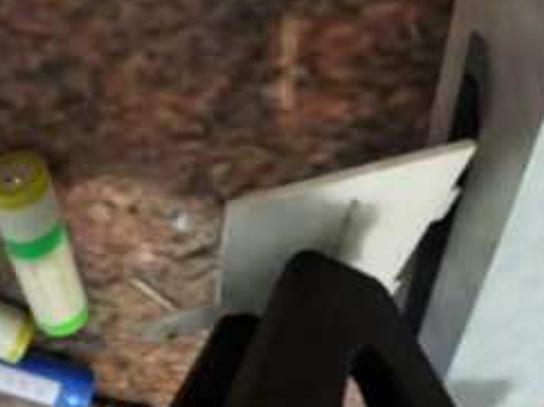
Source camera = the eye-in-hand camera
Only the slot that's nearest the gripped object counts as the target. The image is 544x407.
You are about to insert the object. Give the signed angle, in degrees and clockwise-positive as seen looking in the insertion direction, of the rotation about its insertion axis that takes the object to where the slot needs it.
-14°

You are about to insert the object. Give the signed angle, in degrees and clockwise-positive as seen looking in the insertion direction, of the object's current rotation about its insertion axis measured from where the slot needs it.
+14°

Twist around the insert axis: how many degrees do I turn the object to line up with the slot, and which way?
14°, counterclockwise

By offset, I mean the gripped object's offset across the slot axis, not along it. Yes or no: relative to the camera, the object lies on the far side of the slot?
Yes

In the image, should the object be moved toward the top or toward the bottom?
Top

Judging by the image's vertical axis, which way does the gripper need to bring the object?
Up
